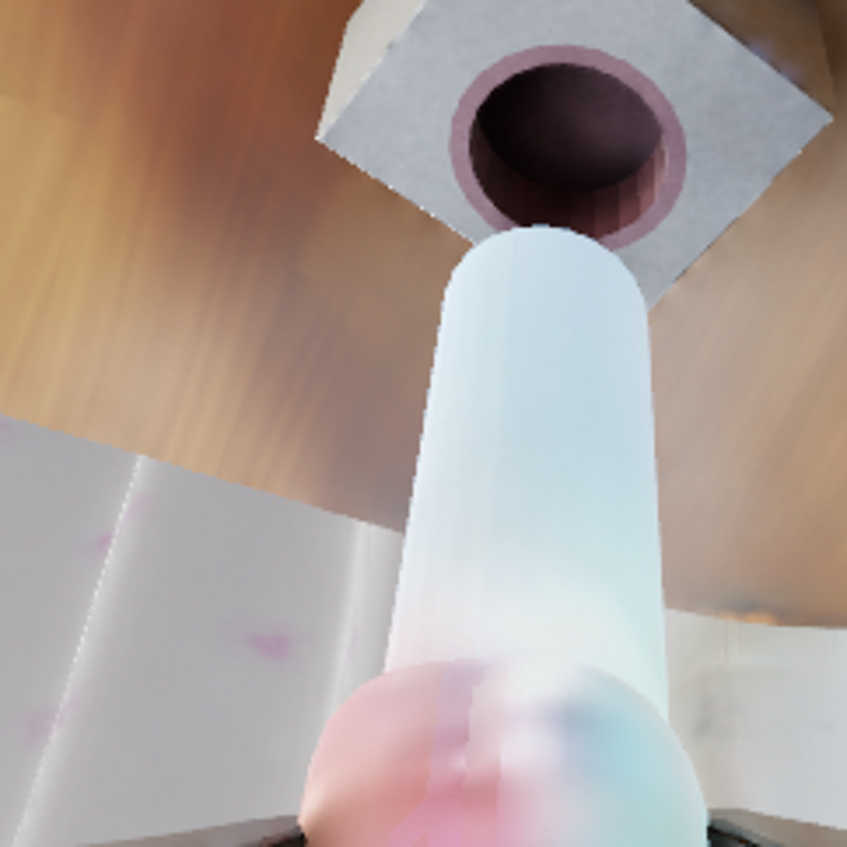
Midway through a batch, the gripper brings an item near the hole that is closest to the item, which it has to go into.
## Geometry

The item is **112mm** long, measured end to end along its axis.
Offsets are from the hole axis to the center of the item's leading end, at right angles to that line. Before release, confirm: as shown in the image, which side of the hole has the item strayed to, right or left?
Left
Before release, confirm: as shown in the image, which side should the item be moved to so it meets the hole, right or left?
Right
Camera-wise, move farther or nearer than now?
Nearer
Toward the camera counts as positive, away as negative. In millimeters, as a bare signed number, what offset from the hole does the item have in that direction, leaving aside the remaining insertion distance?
-6
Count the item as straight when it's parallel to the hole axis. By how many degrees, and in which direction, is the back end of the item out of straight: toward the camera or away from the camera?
6.3°, toward the camera
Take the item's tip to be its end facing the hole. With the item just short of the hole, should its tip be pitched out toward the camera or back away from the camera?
Out toward the camera
